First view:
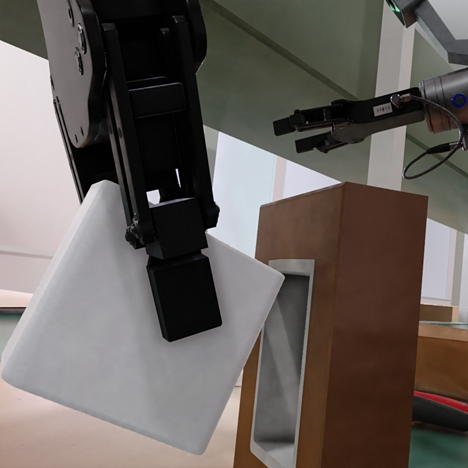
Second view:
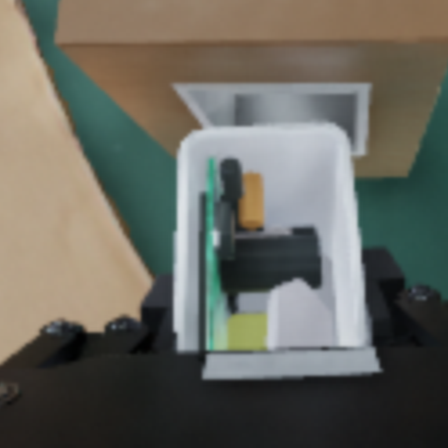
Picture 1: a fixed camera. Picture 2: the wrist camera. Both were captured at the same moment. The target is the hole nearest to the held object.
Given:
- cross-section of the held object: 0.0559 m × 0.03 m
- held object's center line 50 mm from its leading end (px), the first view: [81, 286]
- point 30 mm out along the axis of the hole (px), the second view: [281, 268]
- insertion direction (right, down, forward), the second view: [0.04, -0.93, 0.36]
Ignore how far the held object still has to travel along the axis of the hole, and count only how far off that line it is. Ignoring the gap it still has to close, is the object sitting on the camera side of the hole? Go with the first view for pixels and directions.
No
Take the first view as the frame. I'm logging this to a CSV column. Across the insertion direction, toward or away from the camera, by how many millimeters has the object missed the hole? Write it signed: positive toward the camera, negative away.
-2.5
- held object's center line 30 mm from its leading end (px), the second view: [275, 334]
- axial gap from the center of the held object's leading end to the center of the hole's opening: 15.3 mm
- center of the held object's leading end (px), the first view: [230, 355]
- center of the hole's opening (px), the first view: [279, 361]
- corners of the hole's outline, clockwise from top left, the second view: [186, 90], [358, 88], [356, 153], [231, 153]
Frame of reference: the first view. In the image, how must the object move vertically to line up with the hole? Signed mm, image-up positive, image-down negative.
-1.0 mm
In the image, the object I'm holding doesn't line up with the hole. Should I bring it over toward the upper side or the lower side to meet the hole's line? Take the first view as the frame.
lower
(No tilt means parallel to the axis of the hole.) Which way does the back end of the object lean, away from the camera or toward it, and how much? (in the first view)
Toward the camera, 8 degrees.
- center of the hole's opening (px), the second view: [284, 126]
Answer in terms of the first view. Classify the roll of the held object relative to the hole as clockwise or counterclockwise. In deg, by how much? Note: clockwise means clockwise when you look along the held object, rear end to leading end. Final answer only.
clockwise, 3°
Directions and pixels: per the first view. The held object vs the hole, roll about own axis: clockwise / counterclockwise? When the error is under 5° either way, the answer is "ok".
ok
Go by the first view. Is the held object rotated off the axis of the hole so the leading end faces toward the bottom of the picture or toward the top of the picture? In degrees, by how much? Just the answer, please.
down, 18°
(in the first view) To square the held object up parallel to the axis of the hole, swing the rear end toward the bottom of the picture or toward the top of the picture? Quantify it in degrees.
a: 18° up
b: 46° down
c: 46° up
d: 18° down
d
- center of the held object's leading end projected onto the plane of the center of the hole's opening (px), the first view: [276, 358]
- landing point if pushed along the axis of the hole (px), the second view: [271, 126]
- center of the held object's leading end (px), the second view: [270, 197]
